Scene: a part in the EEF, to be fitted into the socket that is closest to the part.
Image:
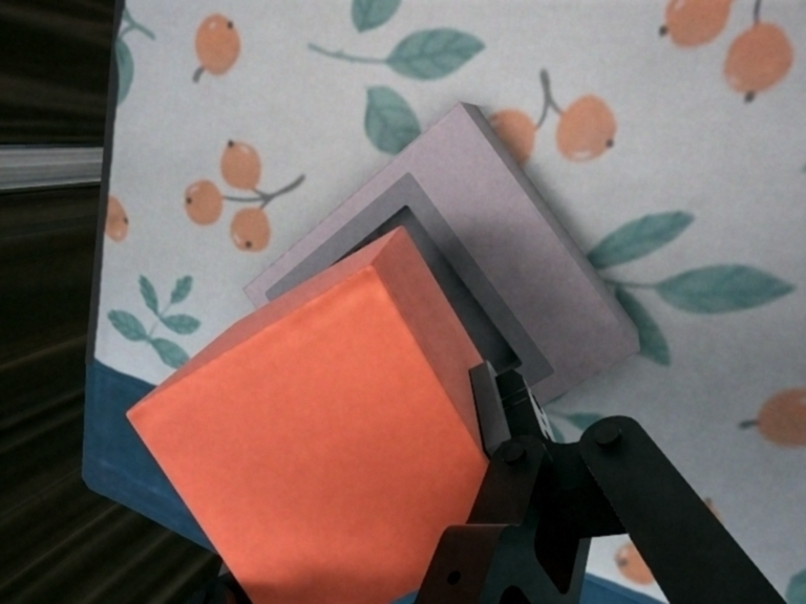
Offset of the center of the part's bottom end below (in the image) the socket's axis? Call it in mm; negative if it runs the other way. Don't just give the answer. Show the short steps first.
Leading end at (370, 370), socket at (396, 332)
Gap along the axis ≈ 44.5 mm
Pushed straight in, it lands at (413, 330)
Its miss has a component of 4.0 px toward the top of the picture
Scale that way ≈ 2.38 px/mm
Offset = 4.0 / 2.38 = 1.7 mm
=> -1.7
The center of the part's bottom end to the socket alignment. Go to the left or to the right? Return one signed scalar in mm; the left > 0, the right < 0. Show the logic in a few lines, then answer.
Leading end at (370, 370), socket at (396, 332)
Gap along the axis ≈ 44.5 mm
Pushed straight in, it lands at (413, 330)
Its miss has a component of 16.9 px to the right
Scale that way ≈ 2.39 px/mm
Offset = 16.9 / 2.39 = 7.1 mm
=> 7.1
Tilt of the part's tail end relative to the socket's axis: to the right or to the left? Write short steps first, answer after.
Leading end at (370, 370)
50 mm back along its center line: (342, 445)
If it were straight, that would be at (295, 442)
The difference has a component of 45.2 px to the right
At about 3.67 px/mm, that's 45.2 / 3.67 = 12.3 mm
Its tail end leans asin(12.3 / 50) = 14° that way, so its leading end points to the left
=> Right
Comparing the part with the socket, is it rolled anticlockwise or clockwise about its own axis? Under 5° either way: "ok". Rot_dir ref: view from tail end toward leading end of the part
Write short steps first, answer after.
Across its leading end, its midline runs from (311, 277) to (426, 458)
Matched to the socket, that would run from (299, 285) to (437, 451)
So it's rolled about 8° clockwise
=> Clockwise
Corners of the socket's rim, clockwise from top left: (284, 303), (406, 203), (524, 365), (388, 445)
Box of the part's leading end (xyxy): [227, 223, 515, 498]
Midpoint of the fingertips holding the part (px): (383, 445)
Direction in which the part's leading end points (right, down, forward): [0.09, -0.26, 0.96]
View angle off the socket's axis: 27°
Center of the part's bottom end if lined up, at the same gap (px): (351, 372)
